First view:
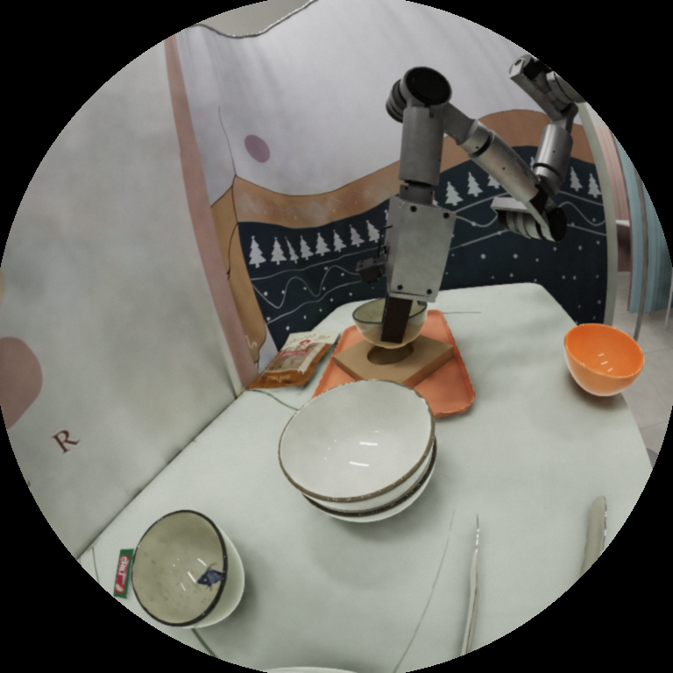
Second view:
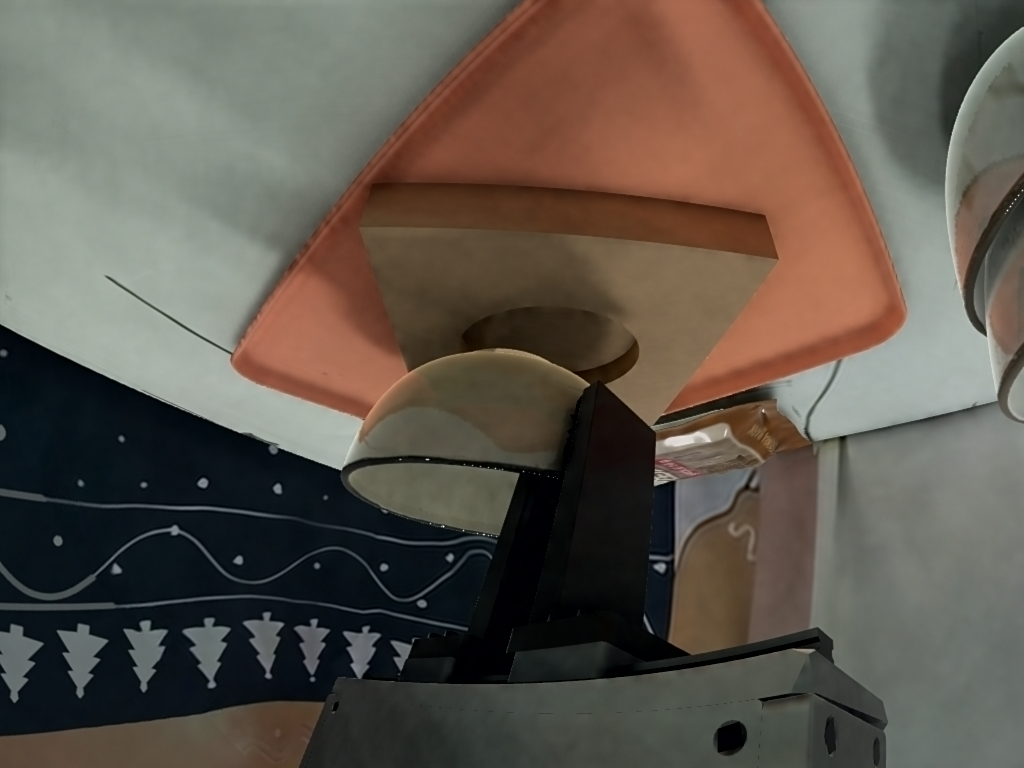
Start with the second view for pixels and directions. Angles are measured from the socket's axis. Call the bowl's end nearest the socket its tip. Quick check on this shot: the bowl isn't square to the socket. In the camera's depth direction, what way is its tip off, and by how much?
Away from the camera, 2.6°

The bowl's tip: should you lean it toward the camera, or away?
toward

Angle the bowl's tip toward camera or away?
toward

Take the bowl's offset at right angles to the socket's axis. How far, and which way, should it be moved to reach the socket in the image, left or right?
16.2 mm right

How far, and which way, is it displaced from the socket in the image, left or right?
16.2 mm left

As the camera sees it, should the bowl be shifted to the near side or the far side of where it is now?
the near side

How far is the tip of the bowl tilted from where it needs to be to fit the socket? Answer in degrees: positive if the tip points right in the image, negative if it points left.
+3.7°
